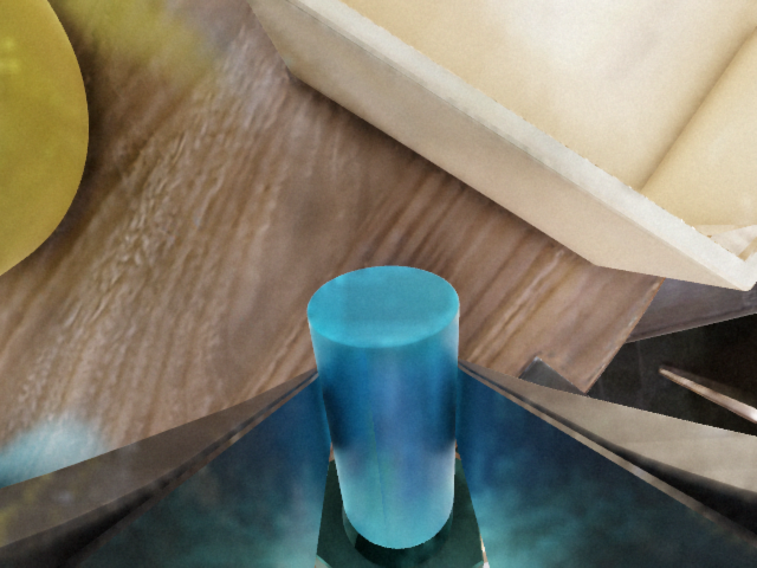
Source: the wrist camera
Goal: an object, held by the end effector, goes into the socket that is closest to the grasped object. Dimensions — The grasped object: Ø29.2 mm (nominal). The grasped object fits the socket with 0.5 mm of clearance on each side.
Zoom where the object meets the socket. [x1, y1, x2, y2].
[300, 188, 680, 568]
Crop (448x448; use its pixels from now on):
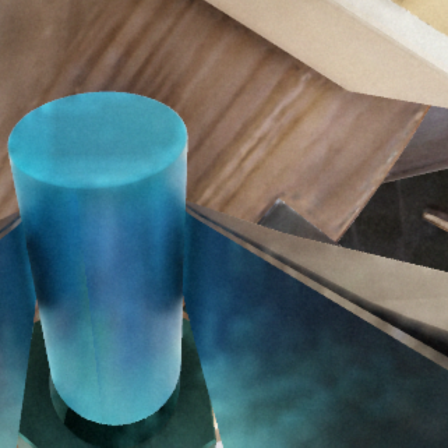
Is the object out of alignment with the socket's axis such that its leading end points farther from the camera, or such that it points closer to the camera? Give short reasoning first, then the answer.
Leading end at (114, 356)
50 mm back along its center line: (100, 177)
If it were straight, that would be at (97, 191)
The difference has a component of 14.2 px farther from the camera
At about 3.94 px/mm, that's 14.2 / 3.94 = 3.6 mm
Its rear end leans asin(3.6 / 50) = 4° that way, so its leading end points closer to the camera
=> Closer
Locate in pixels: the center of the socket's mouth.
(113, 373)
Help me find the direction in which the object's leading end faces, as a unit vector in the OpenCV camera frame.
[0.07, 0.88, 0.48]
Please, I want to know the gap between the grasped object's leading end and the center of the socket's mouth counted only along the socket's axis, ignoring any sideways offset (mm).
6.7 mm
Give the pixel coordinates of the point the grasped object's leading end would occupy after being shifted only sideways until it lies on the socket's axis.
(112, 357)
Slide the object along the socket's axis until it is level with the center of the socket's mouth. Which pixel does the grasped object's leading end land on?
(116, 372)
